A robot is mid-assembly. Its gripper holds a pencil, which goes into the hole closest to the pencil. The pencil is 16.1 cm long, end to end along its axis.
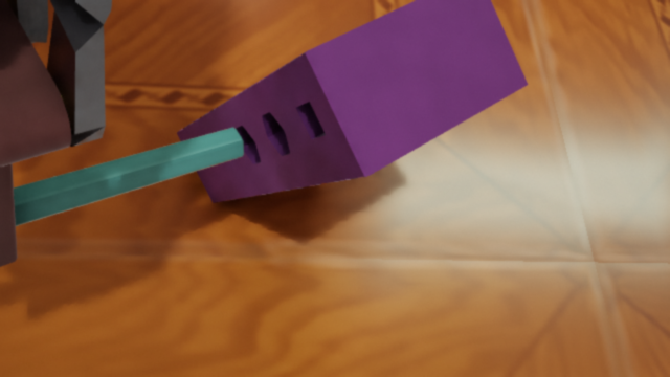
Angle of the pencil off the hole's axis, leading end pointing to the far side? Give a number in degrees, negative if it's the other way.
11
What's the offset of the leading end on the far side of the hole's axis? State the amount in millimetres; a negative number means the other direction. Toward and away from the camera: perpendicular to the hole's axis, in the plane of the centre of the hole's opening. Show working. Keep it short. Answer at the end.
Leading end at [236, 142], hole at [275, 134]
Gap along the axis ≈ 10.8 mm
Pushed straight in, it lands at [270, 125]
Its miss has a component of 0.2 px to the far side
Scale that way ≈ 1.36 px/mm
Offset = 0.2 / 1.36 = 0.1 mm
Final answer: 0.1
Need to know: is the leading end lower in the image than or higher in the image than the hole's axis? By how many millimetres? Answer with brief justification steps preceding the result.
Leading end at [236, 142], hole at [275, 134]
Gap along the axis ≈ 10.8 mm
Pushed straight in, it lands at [270, 125]
Its miss has a component of 10.5 px toward the top of the picture
Scale that way ≈ 3.79 px/mm
Offset = 10.5 / 3.79 = 2.8 mm
Final answer: 2.8 mm higher
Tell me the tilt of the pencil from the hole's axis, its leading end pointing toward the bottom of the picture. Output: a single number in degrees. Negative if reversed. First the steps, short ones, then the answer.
Leading end at [236, 142]
50 mm back along its center line: [43, 198]
If it were straight, that would be at [52, 235]
The difference has a component of 35.3 px toward the top of the picture
At about 4.47 px/mm, that's 35.3 / 4.47 = 7.9 mm
Its tail end leans asin(7.9 / 50) = 9° that way, so its leading end points toward the bottom of the picture
Final answer: 9
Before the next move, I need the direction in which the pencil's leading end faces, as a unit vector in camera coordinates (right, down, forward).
[0.77, -0.28, 0.57]
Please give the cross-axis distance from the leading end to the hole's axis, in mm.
2.8
